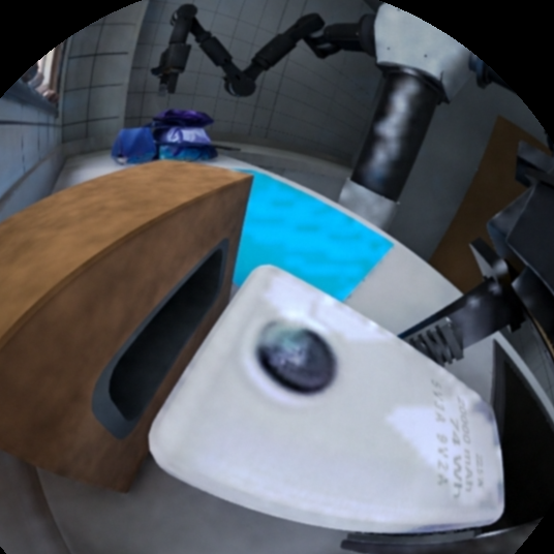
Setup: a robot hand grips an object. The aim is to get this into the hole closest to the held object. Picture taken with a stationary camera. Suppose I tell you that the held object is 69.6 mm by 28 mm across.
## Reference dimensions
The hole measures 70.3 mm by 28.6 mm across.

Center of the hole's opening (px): (179, 322)
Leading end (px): (206, 344)
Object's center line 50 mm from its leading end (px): (354, 416)
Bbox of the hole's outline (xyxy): [108, 248, 222, 418]
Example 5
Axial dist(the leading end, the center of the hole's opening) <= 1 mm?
No
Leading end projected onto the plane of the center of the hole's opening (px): (164, 327)
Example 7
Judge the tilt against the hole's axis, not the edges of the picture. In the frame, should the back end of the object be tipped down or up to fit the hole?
up
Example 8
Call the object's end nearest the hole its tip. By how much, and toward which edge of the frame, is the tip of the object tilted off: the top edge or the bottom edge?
7° toward the top edge
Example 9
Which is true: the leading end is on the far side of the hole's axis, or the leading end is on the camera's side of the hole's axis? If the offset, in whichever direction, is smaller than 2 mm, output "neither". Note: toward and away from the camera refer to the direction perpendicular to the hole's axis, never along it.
Camera's side
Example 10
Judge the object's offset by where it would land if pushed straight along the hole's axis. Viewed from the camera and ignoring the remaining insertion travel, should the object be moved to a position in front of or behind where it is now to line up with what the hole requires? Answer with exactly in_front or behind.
behind
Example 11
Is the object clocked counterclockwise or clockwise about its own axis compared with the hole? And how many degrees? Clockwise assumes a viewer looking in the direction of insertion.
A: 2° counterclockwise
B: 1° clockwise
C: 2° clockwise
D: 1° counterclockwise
A
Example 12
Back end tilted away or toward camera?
away
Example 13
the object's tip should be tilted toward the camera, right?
no
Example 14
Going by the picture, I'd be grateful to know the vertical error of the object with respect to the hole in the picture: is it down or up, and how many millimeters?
Down, 3.1 mm
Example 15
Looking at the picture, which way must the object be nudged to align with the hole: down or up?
Up
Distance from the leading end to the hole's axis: 10.7 mm
